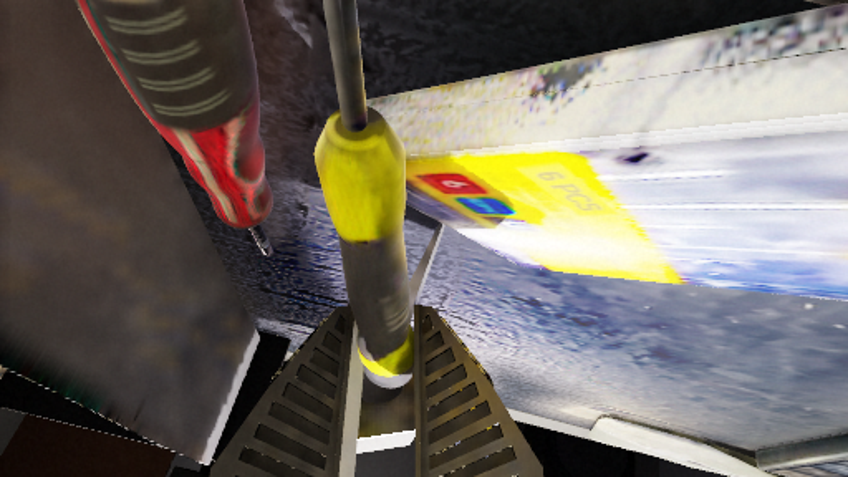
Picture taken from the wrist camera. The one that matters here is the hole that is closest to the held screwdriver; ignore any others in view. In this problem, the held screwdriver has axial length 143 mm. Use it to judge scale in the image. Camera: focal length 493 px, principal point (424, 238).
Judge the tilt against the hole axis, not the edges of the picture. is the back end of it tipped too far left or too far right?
left
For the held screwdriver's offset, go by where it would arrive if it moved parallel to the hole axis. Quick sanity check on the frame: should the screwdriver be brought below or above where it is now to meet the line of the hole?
Below
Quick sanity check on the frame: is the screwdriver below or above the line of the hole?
Above
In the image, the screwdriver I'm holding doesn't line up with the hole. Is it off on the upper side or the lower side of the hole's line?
upper
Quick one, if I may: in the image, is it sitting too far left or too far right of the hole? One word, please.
right
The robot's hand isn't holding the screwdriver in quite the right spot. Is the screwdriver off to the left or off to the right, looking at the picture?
It's off to the right.
